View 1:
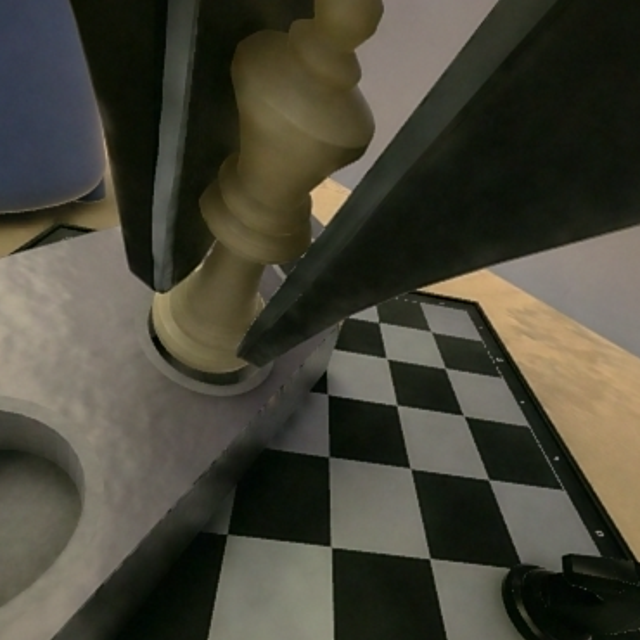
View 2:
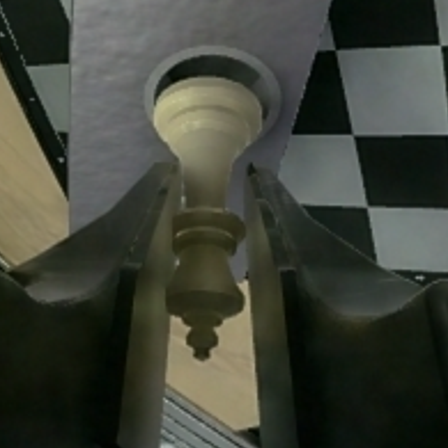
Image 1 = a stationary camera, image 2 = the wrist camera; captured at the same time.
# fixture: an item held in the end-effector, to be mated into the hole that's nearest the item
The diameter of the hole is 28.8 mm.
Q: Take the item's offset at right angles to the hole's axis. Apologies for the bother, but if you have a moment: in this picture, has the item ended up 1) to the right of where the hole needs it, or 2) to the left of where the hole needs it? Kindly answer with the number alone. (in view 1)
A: 2
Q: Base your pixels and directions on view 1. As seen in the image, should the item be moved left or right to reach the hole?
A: Right
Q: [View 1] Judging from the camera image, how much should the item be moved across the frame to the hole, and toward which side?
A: 1 mm toward the right
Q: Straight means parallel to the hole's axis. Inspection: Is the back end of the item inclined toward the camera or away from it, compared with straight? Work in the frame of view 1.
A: The back end is inclined 10° toward the camera.
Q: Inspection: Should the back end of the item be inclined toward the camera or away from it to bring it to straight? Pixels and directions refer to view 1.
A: The back end should be inclined 10° away from the camera.
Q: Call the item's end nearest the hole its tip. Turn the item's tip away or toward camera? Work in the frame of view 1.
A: toward
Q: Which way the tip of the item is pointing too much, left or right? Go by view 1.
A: It points too much to the right.
